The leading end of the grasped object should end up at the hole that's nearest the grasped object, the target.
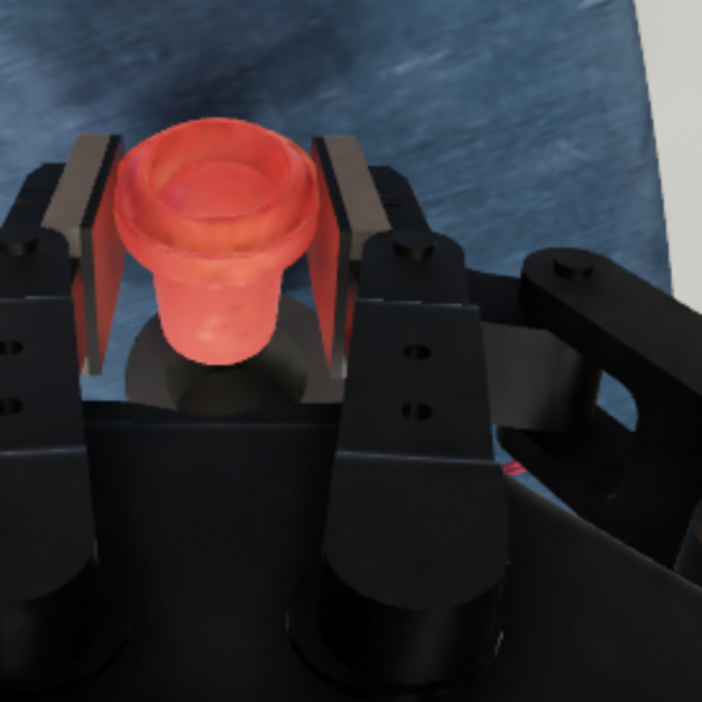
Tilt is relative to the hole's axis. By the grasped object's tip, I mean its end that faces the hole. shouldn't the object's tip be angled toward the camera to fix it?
no
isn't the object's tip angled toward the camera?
yes
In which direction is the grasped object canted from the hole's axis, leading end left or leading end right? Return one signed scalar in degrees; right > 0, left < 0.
0
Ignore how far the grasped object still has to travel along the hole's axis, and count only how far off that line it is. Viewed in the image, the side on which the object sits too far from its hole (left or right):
Left
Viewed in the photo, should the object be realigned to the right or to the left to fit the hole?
Right
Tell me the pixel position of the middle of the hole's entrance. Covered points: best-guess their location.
(236, 373)
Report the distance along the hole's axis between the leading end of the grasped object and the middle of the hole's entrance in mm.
16.6 mm
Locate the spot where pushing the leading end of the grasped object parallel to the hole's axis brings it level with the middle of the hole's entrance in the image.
(219, 374)
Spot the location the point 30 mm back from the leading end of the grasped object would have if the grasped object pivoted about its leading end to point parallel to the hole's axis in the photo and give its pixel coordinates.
(216, 217)
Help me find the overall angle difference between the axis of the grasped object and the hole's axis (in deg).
9°
